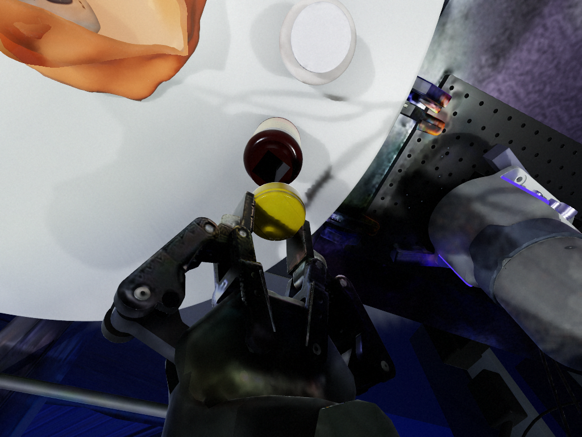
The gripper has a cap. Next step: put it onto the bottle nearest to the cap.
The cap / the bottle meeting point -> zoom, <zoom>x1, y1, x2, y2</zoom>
<zoom>200, 130, 340, 270</zoom>
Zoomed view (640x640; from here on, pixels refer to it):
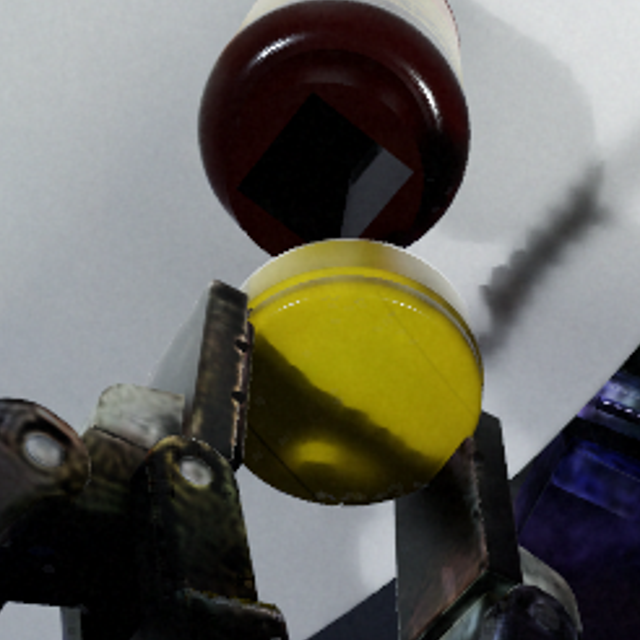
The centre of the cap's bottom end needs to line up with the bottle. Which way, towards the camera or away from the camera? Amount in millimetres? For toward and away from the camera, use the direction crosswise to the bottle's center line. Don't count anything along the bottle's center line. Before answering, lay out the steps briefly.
Leading end at (347, 352), bottle at (324, 180)
Gap along the axis ≈ 23.0 mm
Pushed straight on, it lands at (354, 296)
Its miss has a component of 109.3 px away from the camera
Scale that way ≈ 5.58 px/mm
Offset = 109.3 / 5.58 = 19.6 mm
Final answer: 19.6 mm towards
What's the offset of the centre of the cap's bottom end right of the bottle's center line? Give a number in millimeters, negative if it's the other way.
8.2
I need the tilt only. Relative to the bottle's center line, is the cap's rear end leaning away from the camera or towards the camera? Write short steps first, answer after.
If it were straight, the cap would be seen about 25° from end-on
It's seen about 32° from end-on
Its rear end leans 32 - 25 = 7° away from the camera, so its leading end points towards the camera
Final answer: away
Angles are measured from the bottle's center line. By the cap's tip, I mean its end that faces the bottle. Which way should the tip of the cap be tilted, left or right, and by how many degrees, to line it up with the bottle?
Right, 5 degrees
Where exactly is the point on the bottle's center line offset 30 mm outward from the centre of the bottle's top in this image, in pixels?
(310, 242)
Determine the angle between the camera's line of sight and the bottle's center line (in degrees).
18
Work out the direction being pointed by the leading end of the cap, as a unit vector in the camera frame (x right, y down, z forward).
[-0.06, -0.56, 0.83]
